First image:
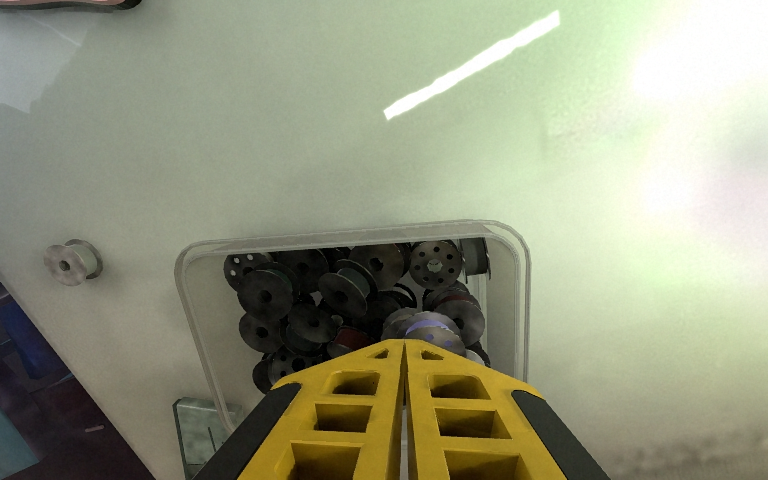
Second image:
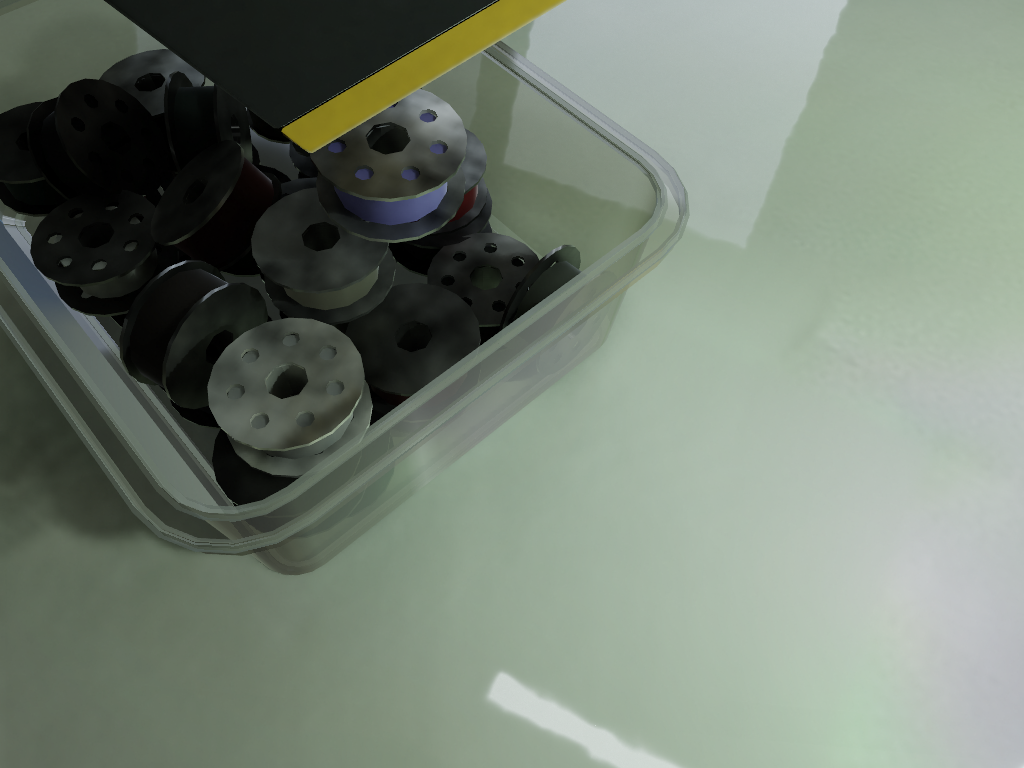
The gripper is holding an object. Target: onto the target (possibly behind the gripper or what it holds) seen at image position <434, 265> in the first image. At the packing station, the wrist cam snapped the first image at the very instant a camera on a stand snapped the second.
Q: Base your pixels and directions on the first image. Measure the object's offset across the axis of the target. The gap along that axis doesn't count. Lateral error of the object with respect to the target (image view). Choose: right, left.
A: Left
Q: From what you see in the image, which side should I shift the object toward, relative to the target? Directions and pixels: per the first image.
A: The right
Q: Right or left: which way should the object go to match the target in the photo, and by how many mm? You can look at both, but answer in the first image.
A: Right, 3.9 mm
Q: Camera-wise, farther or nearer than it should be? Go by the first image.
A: Farther
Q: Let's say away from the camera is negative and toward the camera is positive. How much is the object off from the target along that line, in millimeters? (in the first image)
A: -14.2 mm
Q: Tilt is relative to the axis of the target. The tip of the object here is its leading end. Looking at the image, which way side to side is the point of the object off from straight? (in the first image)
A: Left
